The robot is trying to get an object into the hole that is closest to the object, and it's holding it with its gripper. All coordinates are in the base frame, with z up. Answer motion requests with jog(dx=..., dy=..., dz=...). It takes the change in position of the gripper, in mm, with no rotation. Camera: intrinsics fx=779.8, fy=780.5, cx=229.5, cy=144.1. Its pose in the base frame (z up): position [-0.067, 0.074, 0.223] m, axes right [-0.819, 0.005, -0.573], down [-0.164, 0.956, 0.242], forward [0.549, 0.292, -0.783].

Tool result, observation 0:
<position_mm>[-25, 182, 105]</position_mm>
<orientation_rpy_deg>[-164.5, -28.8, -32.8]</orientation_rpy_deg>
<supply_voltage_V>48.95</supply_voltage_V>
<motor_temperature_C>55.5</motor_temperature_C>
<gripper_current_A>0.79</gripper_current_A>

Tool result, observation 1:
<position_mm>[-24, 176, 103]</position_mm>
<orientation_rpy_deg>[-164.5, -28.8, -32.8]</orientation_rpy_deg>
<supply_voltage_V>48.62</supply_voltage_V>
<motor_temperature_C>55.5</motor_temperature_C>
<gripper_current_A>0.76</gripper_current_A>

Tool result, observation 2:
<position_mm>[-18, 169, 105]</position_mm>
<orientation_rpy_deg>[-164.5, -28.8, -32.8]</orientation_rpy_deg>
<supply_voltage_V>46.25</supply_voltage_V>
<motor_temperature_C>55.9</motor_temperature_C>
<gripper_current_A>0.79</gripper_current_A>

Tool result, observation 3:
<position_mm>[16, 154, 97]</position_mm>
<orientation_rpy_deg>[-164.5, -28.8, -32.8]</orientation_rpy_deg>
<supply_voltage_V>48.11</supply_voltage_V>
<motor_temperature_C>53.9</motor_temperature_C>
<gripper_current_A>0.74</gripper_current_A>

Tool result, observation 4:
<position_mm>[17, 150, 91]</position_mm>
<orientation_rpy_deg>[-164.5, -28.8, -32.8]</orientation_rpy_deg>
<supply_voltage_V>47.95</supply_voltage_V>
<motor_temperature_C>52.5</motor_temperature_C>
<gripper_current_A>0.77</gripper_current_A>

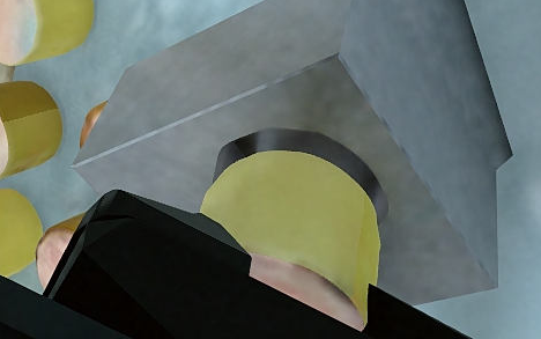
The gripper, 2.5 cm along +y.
jog(dx=0, dy=25, dz=0)
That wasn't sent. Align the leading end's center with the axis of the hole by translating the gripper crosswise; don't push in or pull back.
jog(dx=0, dy=0, dz=0)
